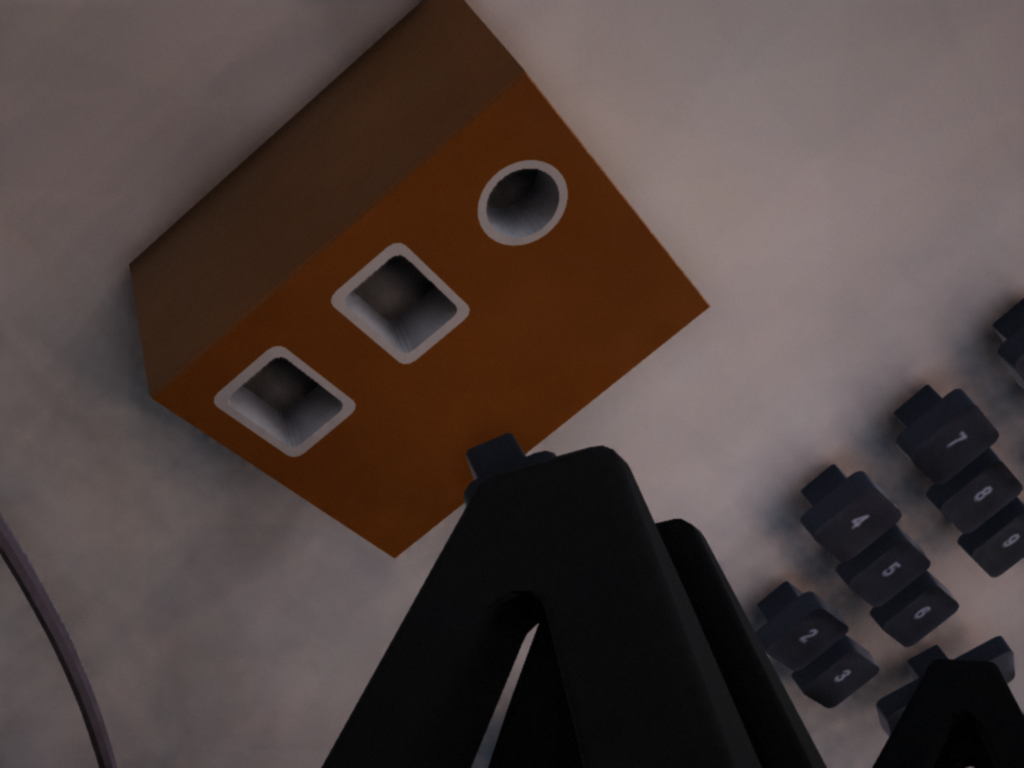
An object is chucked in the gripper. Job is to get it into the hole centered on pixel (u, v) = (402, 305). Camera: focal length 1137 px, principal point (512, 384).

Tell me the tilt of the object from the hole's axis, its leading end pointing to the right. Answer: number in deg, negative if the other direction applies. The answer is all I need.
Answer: -1.9
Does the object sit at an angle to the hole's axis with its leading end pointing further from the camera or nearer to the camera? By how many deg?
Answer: 0.7° nearer
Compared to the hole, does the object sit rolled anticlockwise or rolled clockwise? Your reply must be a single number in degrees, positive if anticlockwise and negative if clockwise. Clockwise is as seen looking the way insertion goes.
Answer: -23.9
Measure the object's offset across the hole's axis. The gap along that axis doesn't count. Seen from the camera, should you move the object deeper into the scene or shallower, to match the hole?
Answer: Shallower
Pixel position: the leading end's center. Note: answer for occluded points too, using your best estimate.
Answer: (496, 468)
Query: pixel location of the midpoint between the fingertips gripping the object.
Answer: (594, 501)
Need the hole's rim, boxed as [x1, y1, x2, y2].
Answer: [340, 251, 461, 356]
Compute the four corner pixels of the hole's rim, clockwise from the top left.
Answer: (340, 301), (398, 251), (461, 310), (405, 356)
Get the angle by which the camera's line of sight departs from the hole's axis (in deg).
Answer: 36.6
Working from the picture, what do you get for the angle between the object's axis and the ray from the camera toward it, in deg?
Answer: 46.7
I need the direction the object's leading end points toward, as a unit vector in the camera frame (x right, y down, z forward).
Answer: [-0.36, -0.59, 0.73]
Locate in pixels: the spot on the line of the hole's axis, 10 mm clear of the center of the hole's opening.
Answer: (426, 356)
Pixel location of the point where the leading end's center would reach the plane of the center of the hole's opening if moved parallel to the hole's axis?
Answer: (442, 358)
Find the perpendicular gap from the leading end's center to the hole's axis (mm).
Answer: 10
